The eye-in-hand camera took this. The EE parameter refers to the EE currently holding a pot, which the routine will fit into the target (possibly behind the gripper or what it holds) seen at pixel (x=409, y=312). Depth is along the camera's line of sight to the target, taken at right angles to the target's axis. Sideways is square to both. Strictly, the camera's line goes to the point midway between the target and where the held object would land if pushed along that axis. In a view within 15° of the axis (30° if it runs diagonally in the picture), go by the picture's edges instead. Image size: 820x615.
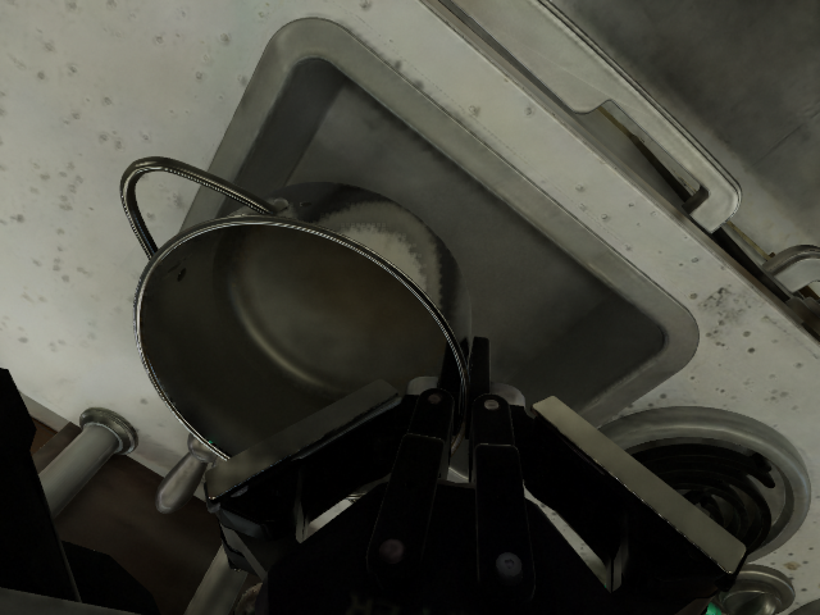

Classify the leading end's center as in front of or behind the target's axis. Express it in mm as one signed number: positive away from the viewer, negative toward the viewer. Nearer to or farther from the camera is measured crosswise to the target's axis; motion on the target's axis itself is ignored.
-13
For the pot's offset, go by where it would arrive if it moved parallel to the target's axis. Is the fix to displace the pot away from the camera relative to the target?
Yes
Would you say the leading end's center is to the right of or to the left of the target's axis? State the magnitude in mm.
Left, 31 mm
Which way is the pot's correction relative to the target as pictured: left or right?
Right
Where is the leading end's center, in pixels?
(347, 299)
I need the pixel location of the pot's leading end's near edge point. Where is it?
(388, 204)
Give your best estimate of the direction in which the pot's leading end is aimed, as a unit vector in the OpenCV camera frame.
[0.21, -0.51, 0.84]
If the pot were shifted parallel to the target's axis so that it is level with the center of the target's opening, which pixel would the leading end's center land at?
(366, 268)
